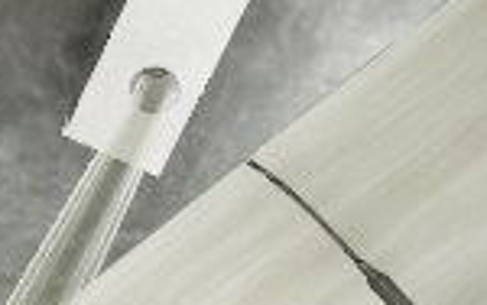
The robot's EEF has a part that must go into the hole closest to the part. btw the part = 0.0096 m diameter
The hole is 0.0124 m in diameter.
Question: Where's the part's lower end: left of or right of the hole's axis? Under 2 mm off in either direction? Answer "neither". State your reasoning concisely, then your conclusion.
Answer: Leading end at [157, 91], hole at [154, 90]
Gap along the axis ≈ 5.6 mm
Pushed straight in, it lands at [158, 83]
Its miss has a component of 3.4 px right
Scale that way ≈ 4.2 px/mm
Offset = 3.4 / 4.2 = 0.8 mm
Final answer: neither

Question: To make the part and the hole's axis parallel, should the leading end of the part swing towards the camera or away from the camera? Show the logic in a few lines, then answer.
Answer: Leading end at [157, 91]
50 mm back along its center line: [121, 161]
If it were straight, that would be at [153, 180]
The difference has a component of 16.5 px towards the camera
At about 4.71 px/mm, that's 16.5 / 4.71 = 3.5 mm
Its rear end leans asin(3.5 / 50) = 4° that way, so its leading end points away from the camera
Final answer: Towards

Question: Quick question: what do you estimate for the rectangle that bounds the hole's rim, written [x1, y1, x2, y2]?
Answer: [128, 66, 180, 114]

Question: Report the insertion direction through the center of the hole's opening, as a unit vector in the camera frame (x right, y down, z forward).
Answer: [0.16, -0.28, 0.94]

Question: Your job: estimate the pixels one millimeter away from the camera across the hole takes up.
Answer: 3.9

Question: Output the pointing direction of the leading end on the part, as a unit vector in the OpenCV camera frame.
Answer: [0.29, -0.21, 0.93]

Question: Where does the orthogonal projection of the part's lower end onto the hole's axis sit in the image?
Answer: [153, 98]
